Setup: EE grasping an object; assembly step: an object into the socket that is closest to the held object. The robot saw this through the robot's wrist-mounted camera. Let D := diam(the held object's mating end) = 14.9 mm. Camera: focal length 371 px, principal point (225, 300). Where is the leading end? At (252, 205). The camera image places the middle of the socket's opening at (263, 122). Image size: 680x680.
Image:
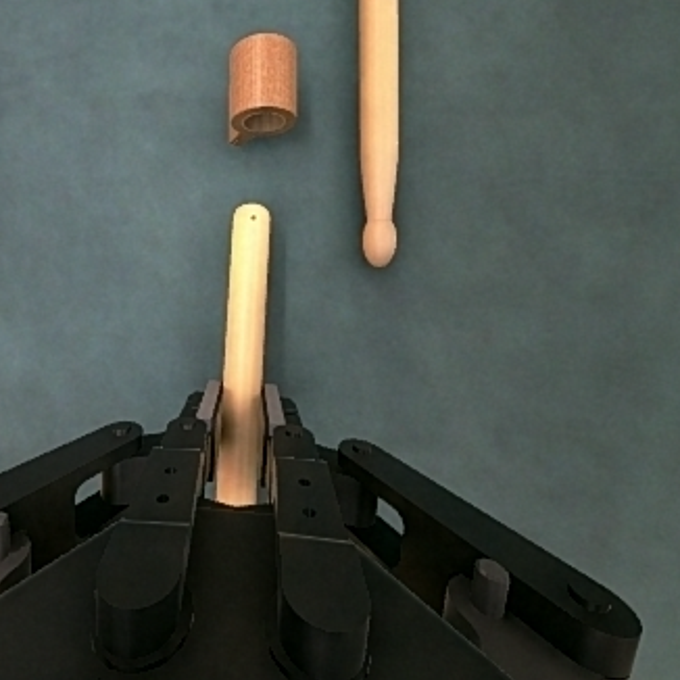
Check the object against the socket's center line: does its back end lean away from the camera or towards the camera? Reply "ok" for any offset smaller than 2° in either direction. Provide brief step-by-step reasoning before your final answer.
If it were straight, the object would be seen about 77° from end-on
It's seen about 71° from end-on
Its back end leans 77 - 71 = 6° towards the camera, so its leading end points away from the camera
=> Towards
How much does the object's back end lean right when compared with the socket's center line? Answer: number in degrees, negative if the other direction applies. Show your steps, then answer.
Leading end at (252, 205)
50 mm back along its center line: (245, 326)
If it were straight, that would be at (252, 326)
The difference has a component of 7.0 px left
At about 2.46 px/mm, that's 7.0 / 2.46 = 2.8 mm
Its back end leans asin(2.8 / 50) = 3° that way, so its leading end points right
=> -3
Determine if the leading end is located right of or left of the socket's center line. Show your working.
Leading end at (252, 205), socket at (263, 122)
Gap along the axis ≈ 32.9 mm
Pushed straight in, it lands at (252, 125)
Its miss has a component of 11.3 px left
Scale that way ≈ 2.46 px/mm
Offset = 11.3 / 2.46 = 4.6 mm
=> Left
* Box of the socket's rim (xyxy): [243, 113, 283, 131]
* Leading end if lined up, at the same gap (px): (263, 204)
